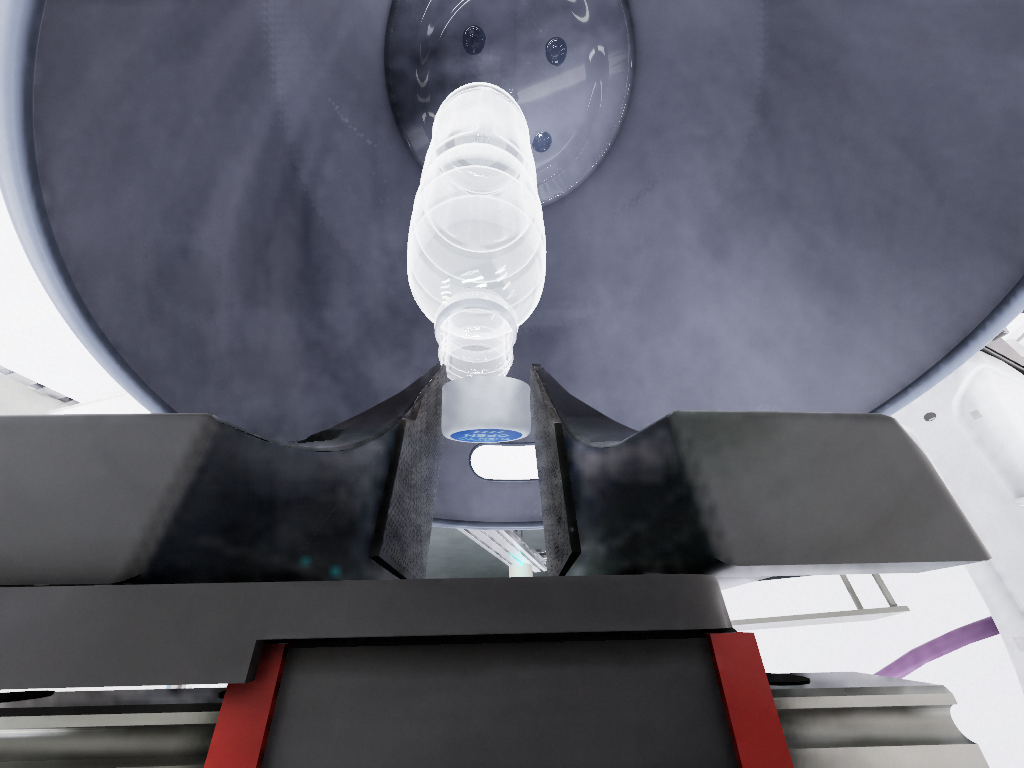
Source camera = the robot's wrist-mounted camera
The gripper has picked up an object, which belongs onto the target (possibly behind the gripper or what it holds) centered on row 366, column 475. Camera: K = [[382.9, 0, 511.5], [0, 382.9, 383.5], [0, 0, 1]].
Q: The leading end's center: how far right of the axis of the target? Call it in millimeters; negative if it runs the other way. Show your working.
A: Leading end at (486, 389), target at (475, 366)
Gap along the axis ≈ 7.7 mm
Pushed straight on, it lands at (486, 373)
Its miss has a component of 10.6 px right
Scale that way ≈ 2.77 px/mm
Offset = 10.6 / 2.77 = 3.8 mm
Answer: +3.8

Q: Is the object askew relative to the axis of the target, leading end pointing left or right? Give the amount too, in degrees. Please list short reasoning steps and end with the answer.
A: Leading end at (486, 389)
10 mm back along its center line: (486, 417)
If it were straight, that would be at (486, 413)
The difference has a component of 0.1 px right
At about 2.94 px/mm, that's 0.1 / 2.94 = 0.0 mm
Its tail end leans asin(0.0 / 10) = 0° that way
Answer: 0°

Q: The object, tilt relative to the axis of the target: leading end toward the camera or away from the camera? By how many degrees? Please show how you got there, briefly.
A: If it were straight, the object would be seen about 53° from end-on
It's seen about 72° from end-on
Its tail end leans 72 - 53 = 19° away from the camera, so its leading end points toward the camera
Answer: Toward, 19°

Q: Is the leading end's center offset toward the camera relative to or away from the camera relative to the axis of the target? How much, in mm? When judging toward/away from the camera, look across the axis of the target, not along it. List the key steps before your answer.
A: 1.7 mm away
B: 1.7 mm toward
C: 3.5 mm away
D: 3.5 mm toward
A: Leading end at (486, 389), target at (475, 366)
Gap along the axis ≈ 7.7 mm
Pushed straight on, it lands at (486, 373)
Its miss has a component of 6.2 px away from the camera
Scale that way ≈ 1.78 px/mm
Offset = 6.2 / 1.78 = 3.5 mm
Answer: C

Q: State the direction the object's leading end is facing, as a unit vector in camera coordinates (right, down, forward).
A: [-0.03, -0.95, 0.31]
